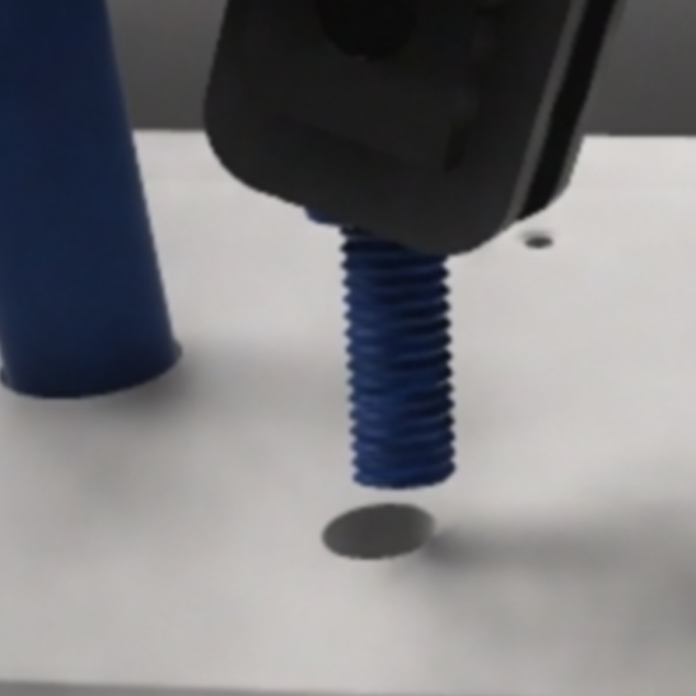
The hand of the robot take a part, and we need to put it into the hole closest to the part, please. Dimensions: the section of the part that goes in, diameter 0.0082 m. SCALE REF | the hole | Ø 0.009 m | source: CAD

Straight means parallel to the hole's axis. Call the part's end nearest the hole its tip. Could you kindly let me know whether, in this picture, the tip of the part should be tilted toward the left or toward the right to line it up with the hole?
The tip should be tilted toward the right.
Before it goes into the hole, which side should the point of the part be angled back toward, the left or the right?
It should be angled back toward the right.
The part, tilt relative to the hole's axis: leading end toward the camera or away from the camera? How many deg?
Toward, 12°
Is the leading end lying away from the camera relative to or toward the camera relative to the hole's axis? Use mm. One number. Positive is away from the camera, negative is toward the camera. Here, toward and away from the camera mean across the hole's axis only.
-1.0
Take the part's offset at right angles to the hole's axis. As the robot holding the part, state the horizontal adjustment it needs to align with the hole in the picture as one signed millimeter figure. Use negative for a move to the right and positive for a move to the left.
+2.5 mm
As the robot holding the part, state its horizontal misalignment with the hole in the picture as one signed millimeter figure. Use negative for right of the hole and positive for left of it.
-2.5 mm
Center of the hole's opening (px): [380, 529]
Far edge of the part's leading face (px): [401, 463]
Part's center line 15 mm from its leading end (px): [396, 288]
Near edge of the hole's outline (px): [383, 557]
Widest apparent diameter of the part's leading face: 104 px
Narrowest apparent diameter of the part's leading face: 26 px
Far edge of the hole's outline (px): [376, 504]
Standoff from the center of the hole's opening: 5.0 mm
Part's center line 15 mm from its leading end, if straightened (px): [381, 300]
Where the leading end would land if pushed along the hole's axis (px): [411, 531]
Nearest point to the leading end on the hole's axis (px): [372, 475]
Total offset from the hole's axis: 2.7 mm
